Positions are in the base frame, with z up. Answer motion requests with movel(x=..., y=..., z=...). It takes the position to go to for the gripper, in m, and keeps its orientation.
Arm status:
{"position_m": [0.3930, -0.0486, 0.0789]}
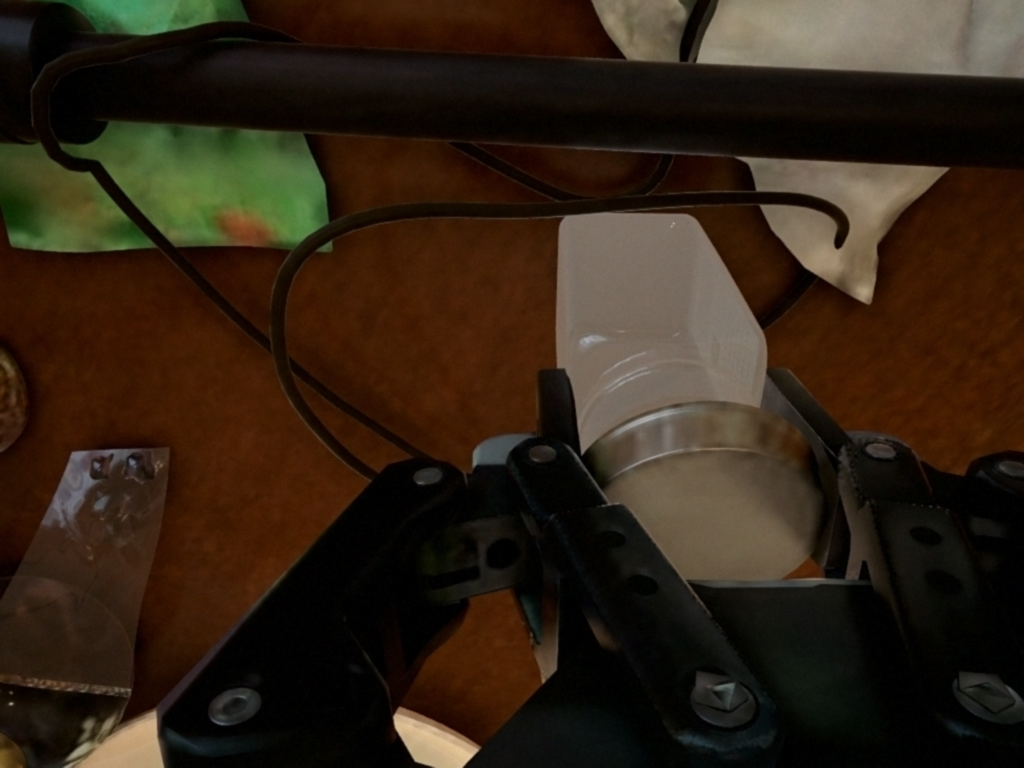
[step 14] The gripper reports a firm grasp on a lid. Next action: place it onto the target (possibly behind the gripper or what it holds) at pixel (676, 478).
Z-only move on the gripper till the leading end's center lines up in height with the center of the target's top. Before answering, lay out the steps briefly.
Now at [0.3930, -0.0486, 0.0789]
Move by [0.0000, 0.0000, -0.0062]
x: 0.3930 + 0.0000 = 0.3930
y: -0.0486 + 0.0000 = -0.0486
z: 0.0789 - 0.0062 = 0.0727
So: movel(x=0.3930, y=-0.0486, z=0.0727)
